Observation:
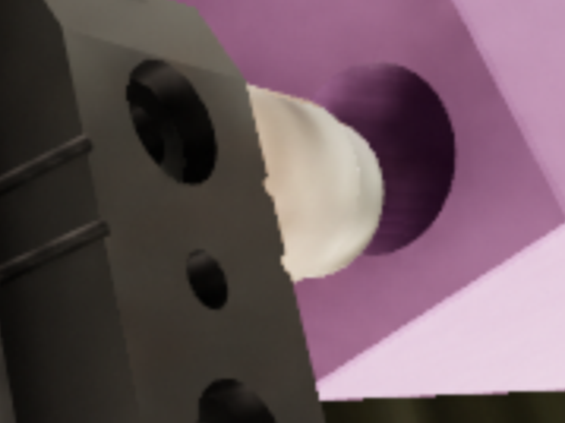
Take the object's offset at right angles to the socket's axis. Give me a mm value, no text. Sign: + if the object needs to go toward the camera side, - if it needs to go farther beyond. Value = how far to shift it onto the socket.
2
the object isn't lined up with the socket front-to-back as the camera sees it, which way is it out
back, away from the camera
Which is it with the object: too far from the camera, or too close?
Too far from the camera, 2 mm.
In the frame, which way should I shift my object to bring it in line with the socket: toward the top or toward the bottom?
top
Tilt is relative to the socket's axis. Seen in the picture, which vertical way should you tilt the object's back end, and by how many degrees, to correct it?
Down, 4.4°
